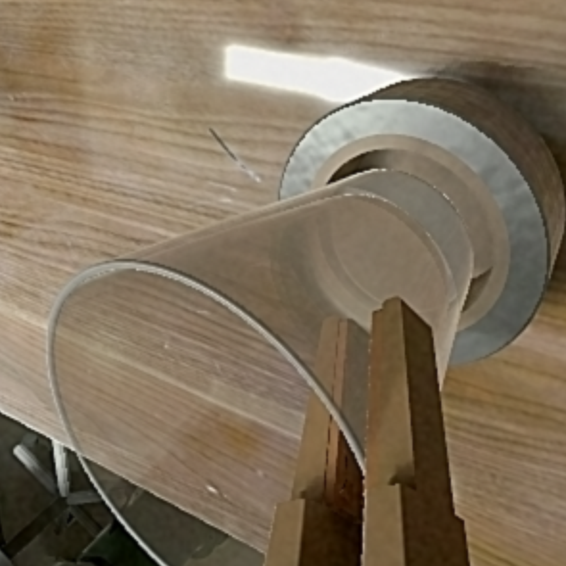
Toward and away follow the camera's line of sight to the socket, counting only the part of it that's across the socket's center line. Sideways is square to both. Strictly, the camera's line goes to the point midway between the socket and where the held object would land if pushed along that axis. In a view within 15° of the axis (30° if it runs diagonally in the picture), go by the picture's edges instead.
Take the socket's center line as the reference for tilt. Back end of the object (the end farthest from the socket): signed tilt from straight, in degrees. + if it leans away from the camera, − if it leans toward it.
3.0°

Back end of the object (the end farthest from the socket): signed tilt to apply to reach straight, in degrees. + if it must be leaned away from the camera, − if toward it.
-3.0°

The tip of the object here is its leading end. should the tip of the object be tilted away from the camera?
yes
